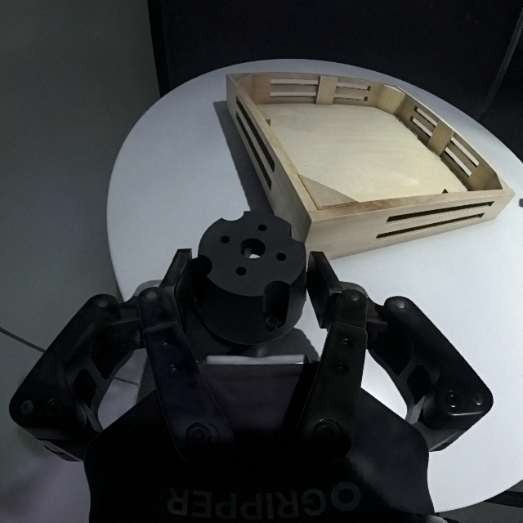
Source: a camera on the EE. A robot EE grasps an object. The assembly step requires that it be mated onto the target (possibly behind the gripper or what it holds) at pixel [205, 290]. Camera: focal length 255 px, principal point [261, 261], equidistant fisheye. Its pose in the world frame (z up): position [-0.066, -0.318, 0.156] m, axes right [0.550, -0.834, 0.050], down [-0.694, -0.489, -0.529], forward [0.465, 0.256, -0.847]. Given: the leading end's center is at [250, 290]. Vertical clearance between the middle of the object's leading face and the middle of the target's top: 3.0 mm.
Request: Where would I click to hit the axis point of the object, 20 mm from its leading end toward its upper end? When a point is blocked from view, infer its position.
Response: [251, 270]
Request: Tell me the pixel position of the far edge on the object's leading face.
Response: [241, 247]
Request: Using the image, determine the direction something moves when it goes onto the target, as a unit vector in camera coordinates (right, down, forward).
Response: [-0.05, 0.53, 0.85]
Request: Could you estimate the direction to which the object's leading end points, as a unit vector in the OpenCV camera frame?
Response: [-0.06, 0.59, 0.81]
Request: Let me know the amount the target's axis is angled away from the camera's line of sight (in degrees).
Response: 27
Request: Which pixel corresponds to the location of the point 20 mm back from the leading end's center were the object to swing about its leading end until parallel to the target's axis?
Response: [250, 272]
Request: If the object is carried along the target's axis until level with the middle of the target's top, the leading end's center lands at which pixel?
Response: [250, 292]
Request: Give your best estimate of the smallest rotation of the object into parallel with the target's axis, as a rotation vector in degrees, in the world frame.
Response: [2, -4, 0]
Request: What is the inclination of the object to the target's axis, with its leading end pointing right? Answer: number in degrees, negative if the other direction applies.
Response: -1
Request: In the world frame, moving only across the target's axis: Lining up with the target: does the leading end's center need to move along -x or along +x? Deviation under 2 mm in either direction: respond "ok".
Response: -x
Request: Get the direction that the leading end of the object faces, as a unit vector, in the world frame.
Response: [-0.06, -0.03, -1.00]
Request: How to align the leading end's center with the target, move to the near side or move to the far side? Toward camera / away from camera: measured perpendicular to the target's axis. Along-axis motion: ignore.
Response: far side
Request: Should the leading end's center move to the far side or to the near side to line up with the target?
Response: far side
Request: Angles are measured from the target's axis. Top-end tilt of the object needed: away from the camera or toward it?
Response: The top end needs tilting 4° toward the camera.
